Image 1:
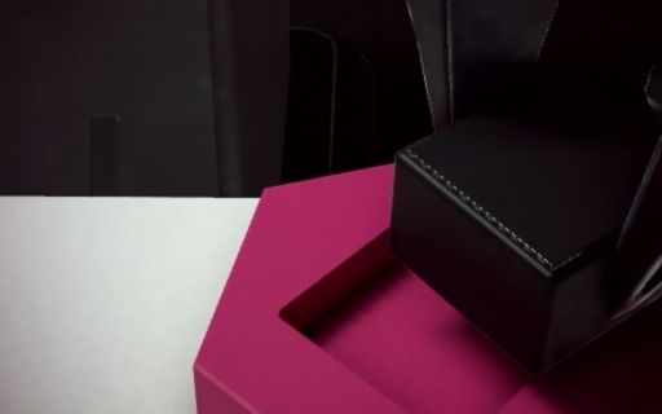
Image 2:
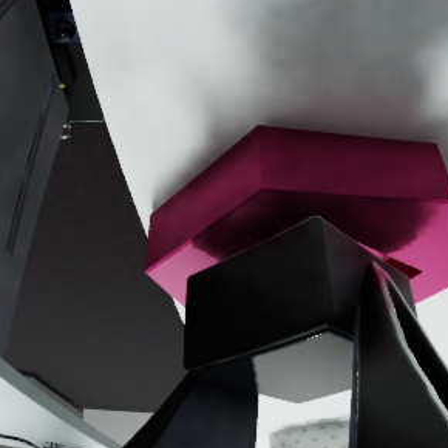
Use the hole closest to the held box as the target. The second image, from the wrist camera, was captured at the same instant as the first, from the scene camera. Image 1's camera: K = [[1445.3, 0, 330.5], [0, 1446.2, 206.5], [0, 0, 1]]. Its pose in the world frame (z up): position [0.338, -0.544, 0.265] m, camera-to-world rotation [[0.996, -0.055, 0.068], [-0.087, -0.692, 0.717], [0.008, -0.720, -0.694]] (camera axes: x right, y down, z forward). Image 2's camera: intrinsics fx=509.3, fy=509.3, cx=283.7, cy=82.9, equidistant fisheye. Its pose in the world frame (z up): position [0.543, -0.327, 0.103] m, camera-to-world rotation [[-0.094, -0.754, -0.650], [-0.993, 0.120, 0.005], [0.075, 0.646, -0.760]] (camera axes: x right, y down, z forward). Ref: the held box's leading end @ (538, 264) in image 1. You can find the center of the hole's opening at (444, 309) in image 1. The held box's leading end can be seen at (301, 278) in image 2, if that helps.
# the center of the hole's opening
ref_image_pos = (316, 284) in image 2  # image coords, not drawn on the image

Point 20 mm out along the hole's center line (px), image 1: (450, 246)
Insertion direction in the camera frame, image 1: [-0.01, 0.72, 0.69]
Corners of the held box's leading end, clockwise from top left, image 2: (184, 275), (316, 210), (410, 275), (290, 324)
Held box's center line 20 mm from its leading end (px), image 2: (307, 339)
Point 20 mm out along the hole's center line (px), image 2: (323, 337)
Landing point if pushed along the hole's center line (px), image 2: (299, 255)
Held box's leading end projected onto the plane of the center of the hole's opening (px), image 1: (534, 289)
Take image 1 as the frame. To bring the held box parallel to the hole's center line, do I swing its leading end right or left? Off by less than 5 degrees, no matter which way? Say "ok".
ok
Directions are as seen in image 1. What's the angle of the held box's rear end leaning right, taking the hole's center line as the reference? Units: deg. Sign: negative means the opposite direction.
0.9
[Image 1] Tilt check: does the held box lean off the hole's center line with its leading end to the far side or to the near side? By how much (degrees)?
1.1 degrees to the near side
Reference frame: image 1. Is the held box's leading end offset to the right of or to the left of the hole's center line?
Right
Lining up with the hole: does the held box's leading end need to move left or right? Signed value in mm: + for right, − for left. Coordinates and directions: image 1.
-19.4
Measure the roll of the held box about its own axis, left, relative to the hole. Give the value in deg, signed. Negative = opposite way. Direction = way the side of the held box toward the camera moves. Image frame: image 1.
7.9
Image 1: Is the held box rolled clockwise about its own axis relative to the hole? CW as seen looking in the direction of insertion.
Yes
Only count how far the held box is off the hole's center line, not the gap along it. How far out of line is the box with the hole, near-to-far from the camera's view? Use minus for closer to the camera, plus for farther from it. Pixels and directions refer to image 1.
+9.7 mm
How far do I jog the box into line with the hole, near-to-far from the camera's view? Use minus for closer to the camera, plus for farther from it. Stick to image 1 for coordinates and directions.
-9.7 mm
